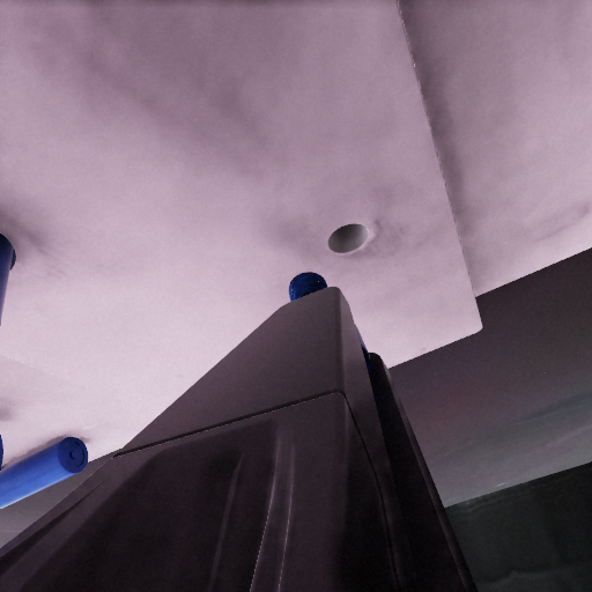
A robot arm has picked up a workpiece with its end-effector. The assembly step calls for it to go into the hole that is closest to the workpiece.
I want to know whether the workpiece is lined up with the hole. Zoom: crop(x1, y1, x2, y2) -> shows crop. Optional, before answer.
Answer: crop(190, 150, 390, 350)
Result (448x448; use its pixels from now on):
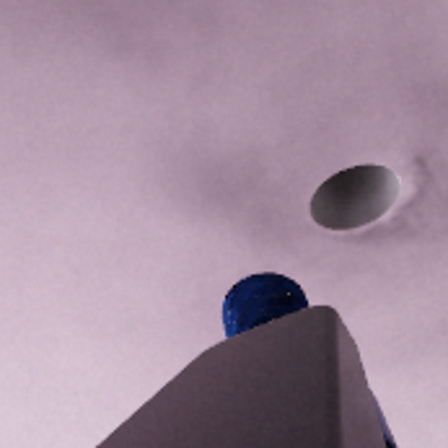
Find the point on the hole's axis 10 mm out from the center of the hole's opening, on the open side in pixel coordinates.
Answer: [386, 277]
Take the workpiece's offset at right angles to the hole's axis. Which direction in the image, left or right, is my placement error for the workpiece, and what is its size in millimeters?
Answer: Left, 11.7 mm
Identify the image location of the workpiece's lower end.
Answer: [263, 308]
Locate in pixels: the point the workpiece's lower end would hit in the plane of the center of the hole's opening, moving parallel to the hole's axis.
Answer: [242, 236]
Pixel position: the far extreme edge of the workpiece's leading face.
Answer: [278, 343]
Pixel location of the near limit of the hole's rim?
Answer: [347, 169]
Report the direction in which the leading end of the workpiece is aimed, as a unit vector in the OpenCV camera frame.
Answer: [-0.12, -0.48, 0.87]
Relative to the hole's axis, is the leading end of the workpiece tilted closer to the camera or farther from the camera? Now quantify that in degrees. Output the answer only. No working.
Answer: 25.8° farther
